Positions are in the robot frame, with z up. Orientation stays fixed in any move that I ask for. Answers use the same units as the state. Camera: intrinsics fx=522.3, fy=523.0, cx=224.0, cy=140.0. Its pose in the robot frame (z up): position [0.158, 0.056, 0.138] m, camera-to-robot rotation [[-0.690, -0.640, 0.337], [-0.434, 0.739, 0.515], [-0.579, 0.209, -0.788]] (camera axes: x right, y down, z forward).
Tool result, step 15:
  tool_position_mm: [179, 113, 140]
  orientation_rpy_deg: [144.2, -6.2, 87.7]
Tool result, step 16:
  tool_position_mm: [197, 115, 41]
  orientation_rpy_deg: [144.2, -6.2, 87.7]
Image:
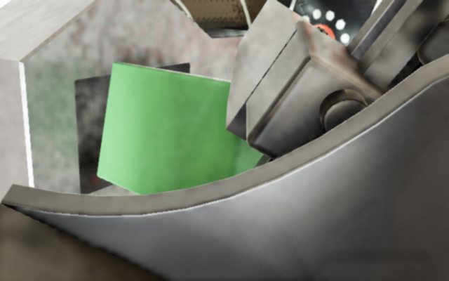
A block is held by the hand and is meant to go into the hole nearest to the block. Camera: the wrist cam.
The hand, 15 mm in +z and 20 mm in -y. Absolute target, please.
[197, 95, 56]

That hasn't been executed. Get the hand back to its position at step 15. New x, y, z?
[179, 113, 140]

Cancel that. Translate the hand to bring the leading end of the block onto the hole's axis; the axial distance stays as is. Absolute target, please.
[197, 115, 45]
